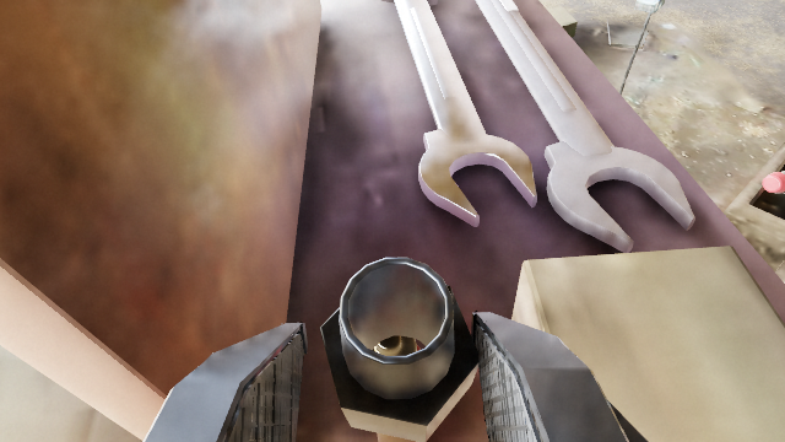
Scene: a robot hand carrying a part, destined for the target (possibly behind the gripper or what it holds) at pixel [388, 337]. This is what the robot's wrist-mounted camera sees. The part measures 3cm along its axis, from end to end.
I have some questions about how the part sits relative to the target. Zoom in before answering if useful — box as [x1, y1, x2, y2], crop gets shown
[300, 142, 600, 442]
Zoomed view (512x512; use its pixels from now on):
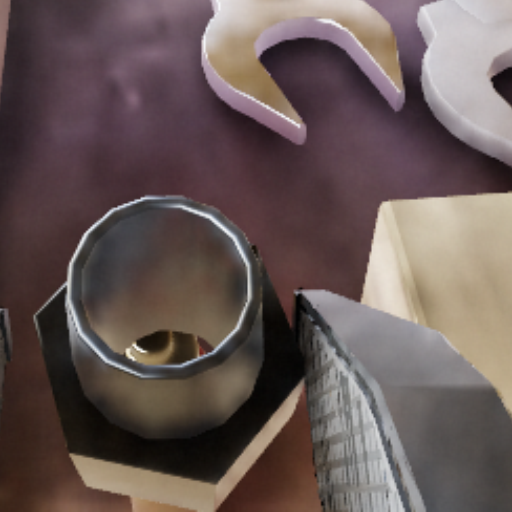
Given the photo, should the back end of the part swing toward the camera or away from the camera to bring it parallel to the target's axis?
Away
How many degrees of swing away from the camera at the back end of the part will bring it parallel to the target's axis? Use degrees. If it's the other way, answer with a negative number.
13
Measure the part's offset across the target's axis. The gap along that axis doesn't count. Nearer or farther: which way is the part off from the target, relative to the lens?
Nearer
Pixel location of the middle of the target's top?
(149,332)
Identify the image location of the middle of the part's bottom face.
(171,391)
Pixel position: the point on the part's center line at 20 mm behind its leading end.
(166,326)
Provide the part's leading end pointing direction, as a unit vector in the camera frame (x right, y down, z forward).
[0.03, 0.52, 0.85]
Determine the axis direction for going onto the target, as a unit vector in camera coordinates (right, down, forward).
[0.05, 0.69, 0.72]
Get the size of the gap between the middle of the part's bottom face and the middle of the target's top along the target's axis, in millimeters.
2.9
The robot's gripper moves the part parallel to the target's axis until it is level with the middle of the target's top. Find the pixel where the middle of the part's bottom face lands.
(172,404)
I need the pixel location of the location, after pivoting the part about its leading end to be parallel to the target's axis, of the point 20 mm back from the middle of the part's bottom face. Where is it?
(161,280)
